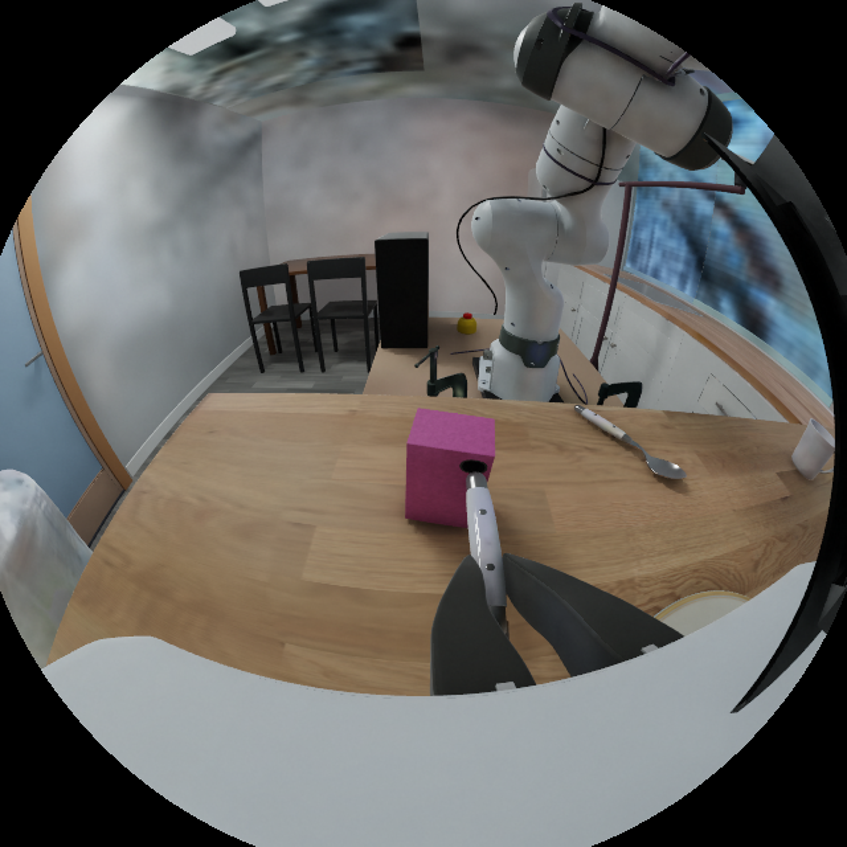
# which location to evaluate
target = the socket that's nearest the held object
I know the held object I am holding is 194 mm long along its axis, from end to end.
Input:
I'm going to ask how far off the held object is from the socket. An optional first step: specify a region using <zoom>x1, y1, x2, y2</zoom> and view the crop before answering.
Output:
<zoom>390, 400, 530, 540</zoom>
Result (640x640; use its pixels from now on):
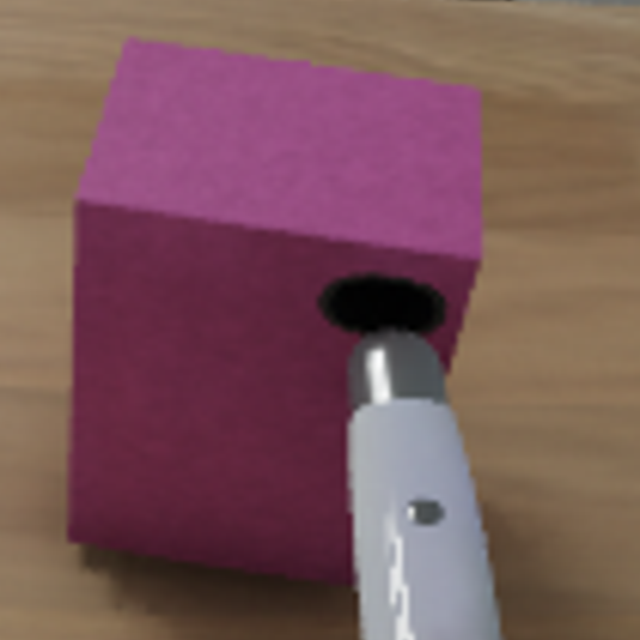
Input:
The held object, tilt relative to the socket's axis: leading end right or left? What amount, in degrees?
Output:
Left, 8.9°
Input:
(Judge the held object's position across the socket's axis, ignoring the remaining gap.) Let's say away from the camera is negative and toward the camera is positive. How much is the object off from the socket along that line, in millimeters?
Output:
+5.0 mm
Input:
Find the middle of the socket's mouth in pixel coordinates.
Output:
(383, 307)
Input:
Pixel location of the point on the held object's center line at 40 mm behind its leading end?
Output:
(425, 584)
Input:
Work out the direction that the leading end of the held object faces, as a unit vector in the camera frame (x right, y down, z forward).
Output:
[0.01, -0.59, 0.81]
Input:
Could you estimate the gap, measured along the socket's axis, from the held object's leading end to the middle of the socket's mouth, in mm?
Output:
10.3 mm
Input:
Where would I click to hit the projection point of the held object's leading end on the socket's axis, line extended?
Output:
(379, 361)
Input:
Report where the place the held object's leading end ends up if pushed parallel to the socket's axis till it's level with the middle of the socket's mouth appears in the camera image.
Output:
(392, 282)
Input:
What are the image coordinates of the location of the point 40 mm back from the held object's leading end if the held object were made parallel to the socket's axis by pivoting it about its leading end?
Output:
(370, 586)
